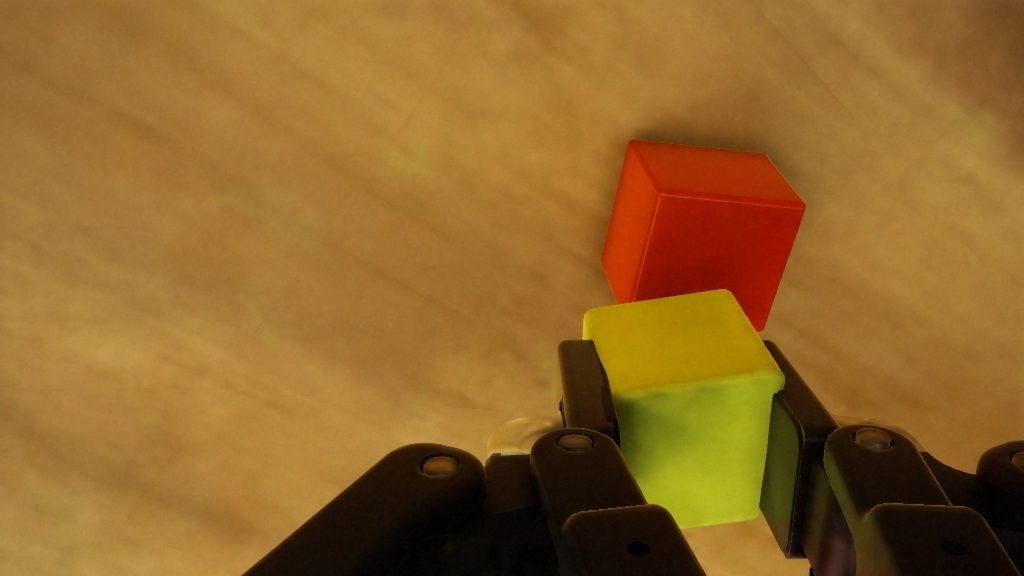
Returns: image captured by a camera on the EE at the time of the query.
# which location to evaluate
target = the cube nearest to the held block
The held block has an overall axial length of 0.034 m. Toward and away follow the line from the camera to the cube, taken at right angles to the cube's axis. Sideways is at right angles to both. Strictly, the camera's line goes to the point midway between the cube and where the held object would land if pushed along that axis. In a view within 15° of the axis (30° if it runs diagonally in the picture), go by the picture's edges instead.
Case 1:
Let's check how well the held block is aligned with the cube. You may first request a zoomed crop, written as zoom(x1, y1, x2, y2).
zoom(380, 56, 900, 576)
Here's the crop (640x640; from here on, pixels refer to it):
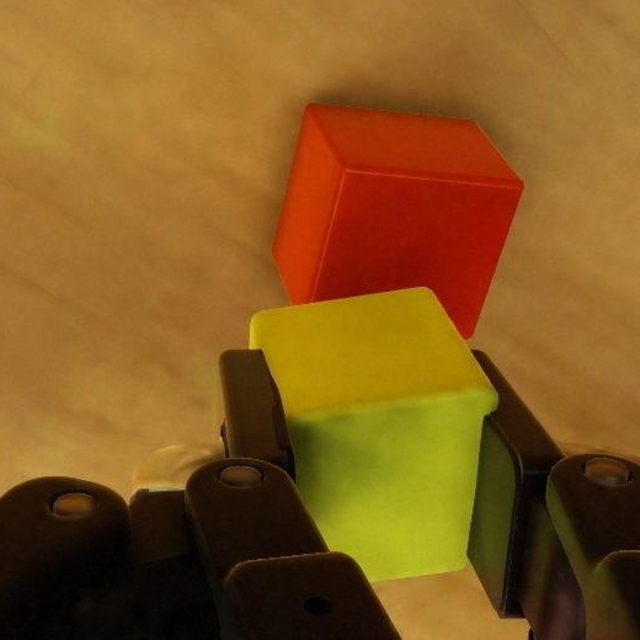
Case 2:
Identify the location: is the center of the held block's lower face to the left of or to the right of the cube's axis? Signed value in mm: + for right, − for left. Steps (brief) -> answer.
Leading end at (335, 377), cube at (411, 259)
Gap along the axis ≈ 20.7 mm
Pushed straight on, it lands at (306, 309)
Its miss has a component of 116.0 px left
Scale that way ≈ 5.81 px/mm
Offset = 116.0 / 5.81 = 20.0 mm
Answer: -20.0
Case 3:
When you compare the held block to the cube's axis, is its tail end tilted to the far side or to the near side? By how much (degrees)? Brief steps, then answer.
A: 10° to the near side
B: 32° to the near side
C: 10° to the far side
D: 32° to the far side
If it were straight, the held block would be seen about 39° from end-on
It's seen about 29° from end-on
Its tail end leans 39 - 29 = 10° to the near side, so its leading end points to the far side
Answer: A
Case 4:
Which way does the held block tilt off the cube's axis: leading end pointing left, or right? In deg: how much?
0°
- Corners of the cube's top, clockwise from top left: (341, 166), (528, 182), (474, 343), (300, 332)
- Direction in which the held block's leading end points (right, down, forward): [-0.02, -0.39, 0.92]
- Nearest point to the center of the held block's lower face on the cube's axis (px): (450, 324)
